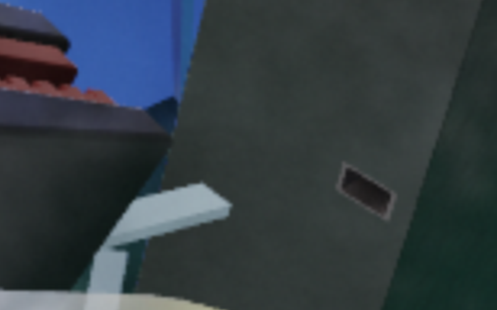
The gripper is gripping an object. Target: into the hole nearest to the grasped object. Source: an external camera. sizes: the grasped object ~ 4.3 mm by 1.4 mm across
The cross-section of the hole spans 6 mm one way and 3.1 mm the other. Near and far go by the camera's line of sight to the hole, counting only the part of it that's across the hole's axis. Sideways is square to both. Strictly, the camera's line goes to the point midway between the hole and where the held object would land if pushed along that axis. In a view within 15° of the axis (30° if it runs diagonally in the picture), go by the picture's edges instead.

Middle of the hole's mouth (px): (366, 191)
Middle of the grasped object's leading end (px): (214, 199)
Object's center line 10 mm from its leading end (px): (151, 215)
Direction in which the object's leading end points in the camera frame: [0.61, -0.21, 0.77]
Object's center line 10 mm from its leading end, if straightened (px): (153, 234)
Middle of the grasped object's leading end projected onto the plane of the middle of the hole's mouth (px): (329, 132)

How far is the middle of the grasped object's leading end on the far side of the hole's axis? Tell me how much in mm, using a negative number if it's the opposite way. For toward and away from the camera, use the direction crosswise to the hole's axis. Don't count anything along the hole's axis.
0.1

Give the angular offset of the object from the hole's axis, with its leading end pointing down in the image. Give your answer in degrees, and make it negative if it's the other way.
10

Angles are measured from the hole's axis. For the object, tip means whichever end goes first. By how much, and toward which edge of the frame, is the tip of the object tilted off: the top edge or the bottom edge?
10° toward the bottom edge

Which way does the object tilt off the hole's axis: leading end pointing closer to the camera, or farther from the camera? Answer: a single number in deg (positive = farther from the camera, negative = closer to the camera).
6
